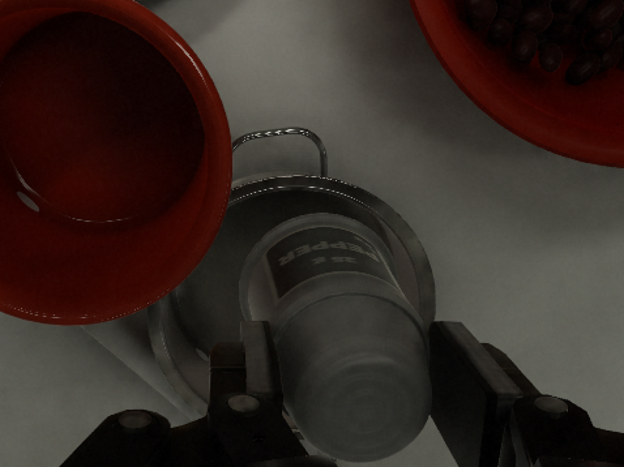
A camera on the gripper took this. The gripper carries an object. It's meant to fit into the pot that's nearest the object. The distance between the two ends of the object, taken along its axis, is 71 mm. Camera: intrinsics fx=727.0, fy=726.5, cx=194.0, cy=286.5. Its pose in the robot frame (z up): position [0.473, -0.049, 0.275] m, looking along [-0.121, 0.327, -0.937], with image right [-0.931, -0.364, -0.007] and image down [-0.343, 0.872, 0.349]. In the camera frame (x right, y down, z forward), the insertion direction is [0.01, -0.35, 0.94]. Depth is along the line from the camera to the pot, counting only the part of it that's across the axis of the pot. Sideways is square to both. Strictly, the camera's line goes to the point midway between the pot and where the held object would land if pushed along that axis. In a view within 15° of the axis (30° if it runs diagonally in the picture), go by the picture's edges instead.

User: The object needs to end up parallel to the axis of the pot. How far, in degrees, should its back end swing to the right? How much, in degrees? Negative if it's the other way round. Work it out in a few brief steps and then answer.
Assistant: Leading end at (317,287)
50 mm back along its center line: (347,364)
If it were straight, that would be at (349,363)
The difference has a component of 2.7 px to the left
At about 4.37 px/mm, that's 2.7 / 4.37 = 0.6 mm
Its back end leans asin(0.6 / 50) = 1° that way, so its leading end points to the right
=> +1
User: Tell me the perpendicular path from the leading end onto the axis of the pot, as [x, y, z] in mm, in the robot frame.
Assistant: [-4.7, 21.0, 0.0]
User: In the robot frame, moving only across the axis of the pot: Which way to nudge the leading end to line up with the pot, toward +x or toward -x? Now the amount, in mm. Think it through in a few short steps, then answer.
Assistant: Move to the right ≈ -10.7 mm, along [-0.74, -0.67, 0.00]
Move away from the viewer ≈ 18.7 mm, along [-0.67, 0.74, 0.00]
x: -10.7 × -0.74 + 18.7 × -0.67 = -4.6 mm
=> -x, 4.6 mm
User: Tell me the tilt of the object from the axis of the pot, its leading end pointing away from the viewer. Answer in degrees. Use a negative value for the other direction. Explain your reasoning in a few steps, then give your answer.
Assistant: Leading end at (317,287)
50 mm back along its center line: (347,364)
If it were straight, that would be at (349,363)
The difference has a component of 0.7 px away from the viewer
At about 3.84 px/mm, that's 0.7 / 3.84 = 0.2 mm
Its back end leans asin(0.2 / 50) = 0° that way
=> 0
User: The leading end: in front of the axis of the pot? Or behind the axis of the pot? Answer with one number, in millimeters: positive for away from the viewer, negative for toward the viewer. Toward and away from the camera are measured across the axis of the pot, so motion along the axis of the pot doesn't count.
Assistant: -18.7
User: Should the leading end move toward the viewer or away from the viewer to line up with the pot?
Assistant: Away
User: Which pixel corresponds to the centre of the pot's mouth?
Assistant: (291,317)
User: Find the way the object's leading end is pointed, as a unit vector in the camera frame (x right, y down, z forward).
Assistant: [0.02, -0.36, 0.93]
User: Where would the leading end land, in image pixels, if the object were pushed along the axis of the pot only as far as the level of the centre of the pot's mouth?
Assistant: (304,258)
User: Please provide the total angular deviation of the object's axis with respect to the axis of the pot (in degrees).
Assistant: 1 degree
